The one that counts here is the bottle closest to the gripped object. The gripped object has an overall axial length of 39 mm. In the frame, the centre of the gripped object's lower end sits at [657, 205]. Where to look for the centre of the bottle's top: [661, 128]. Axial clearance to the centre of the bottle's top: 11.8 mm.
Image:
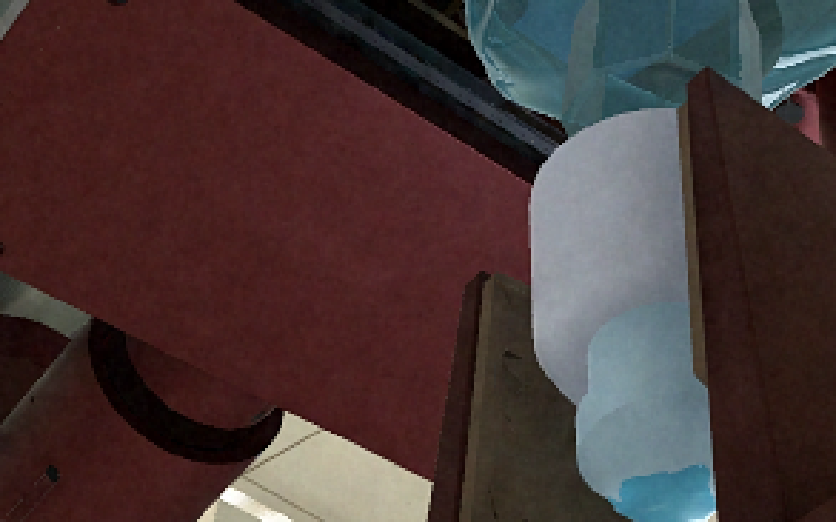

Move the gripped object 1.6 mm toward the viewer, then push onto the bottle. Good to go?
No. Swing the gripped object's back end 7 degrees to the left, pivoting on its leading end. Then make that move, and guide it straight on.
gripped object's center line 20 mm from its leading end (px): [671, 333]
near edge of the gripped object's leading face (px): [662, 108]
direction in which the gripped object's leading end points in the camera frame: [-0.07, -0.63, 0.78]
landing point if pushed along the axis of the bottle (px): [660, 137]
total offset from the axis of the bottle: 1.6 mm
